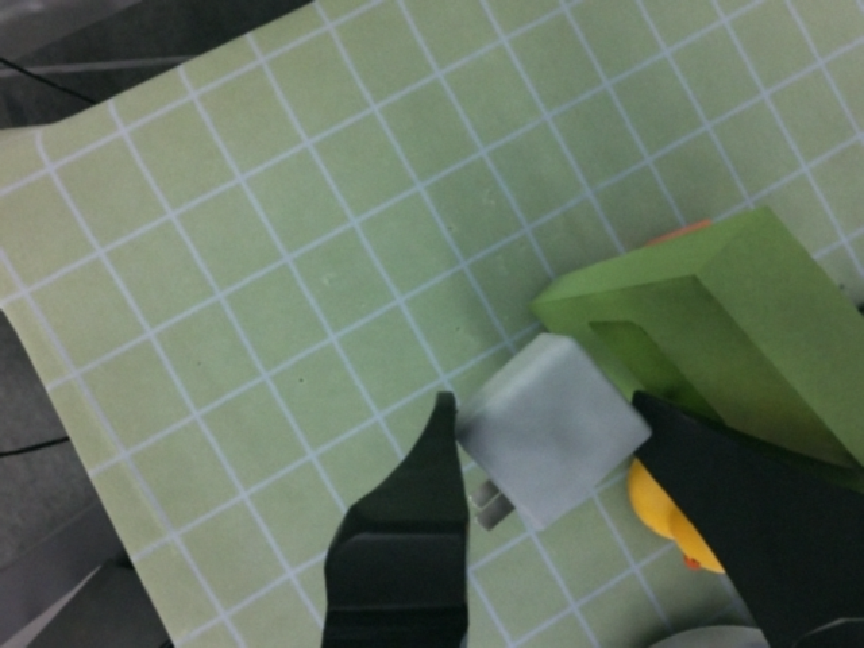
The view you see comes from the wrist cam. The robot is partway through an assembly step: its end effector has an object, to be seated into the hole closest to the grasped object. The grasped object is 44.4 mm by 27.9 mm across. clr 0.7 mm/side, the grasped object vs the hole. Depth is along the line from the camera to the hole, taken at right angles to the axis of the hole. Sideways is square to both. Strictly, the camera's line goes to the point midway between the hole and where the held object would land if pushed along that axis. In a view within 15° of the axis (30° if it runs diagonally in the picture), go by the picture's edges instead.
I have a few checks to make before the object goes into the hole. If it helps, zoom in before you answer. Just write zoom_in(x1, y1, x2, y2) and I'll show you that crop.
zoom_in(390, 240, 760, 610)
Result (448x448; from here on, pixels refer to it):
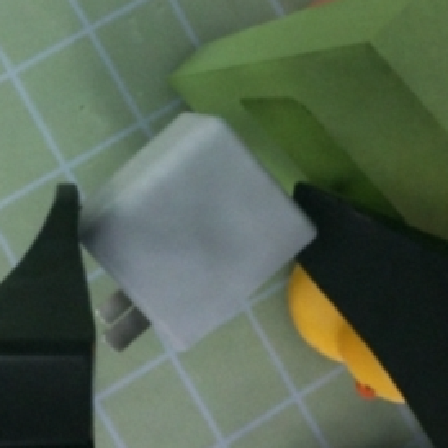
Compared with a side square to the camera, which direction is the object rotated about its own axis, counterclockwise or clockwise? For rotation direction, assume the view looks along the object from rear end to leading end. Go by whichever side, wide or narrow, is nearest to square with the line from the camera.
Clockwise
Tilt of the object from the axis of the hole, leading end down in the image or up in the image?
Down
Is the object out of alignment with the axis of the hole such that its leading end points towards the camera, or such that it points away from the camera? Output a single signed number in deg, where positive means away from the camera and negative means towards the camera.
-1.9
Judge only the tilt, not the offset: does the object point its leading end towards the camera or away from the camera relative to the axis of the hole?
Towards
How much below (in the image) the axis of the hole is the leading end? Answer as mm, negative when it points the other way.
-10.3
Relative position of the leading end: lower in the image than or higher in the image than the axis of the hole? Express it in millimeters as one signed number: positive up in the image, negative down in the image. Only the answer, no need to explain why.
10.3
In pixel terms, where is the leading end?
(249,163)
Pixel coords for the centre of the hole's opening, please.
(313,155)
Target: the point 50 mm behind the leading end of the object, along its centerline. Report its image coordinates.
(126,272)
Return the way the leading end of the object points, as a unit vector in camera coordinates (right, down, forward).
[0.75, -0.66, 0.00]
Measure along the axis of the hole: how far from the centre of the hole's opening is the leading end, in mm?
14.4 mm
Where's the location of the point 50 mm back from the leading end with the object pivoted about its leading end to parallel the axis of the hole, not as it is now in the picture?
(129,277)
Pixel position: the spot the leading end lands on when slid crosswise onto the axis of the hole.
(278,188)
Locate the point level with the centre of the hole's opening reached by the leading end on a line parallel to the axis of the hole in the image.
(282,131)
